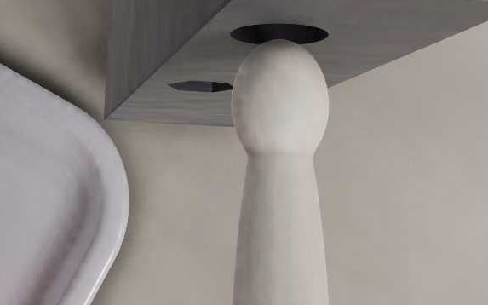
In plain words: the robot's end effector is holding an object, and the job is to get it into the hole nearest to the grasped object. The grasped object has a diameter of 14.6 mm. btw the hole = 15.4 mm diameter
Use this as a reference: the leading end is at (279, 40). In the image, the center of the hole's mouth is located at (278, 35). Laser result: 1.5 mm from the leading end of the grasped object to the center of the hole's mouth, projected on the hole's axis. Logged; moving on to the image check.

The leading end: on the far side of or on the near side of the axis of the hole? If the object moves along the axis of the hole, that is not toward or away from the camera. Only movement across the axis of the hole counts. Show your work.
Leading end at (279, 40), hole at (278, 35)
Gap along the axis ≈ 1.5 mm
Pushed straight in, it lands at (279, 30)
Its miss has a component of 4.3 px to the near side
Scale that way ≈ 1.46 px/mm
Offset = 4.3 / 1.46 = 2.9 mm
Answer: near side

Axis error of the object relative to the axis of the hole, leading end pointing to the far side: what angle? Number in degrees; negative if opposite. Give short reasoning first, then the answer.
If it were straight, the object would be seen about 77° from end-on
It's seen about 77° from end-on
Its back end leans 77 - 77 = 0°
Answer: 0

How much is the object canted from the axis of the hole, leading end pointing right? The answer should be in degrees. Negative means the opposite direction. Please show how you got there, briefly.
Leading end at (279, 40)
30 mm back along its center line: (280, 241)
If it were straight, that would be at (278, 241)
The difference has a component of 1.6 px right
At about 6.92 px/mm, that's 1.6 / 6.92 = 0.2 mm
Its back end leans asin(0.2 / 30) = 0° that way
Answer: 0

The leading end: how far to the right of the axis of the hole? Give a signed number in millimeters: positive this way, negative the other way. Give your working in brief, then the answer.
Leading end at (279, 40), hole at (278, 35)
Gap along the axis ≈ 1.5 mm
Pushed straight in, it lands at (279, 30)
Its miss has a component of 0.7 px right
Scale that way ≈ 6.48 px/mm
Offset = 0.7 / 6.48 = 0.1 mm
Answer: 0.1
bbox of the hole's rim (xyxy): [229, 23, 328, 45]
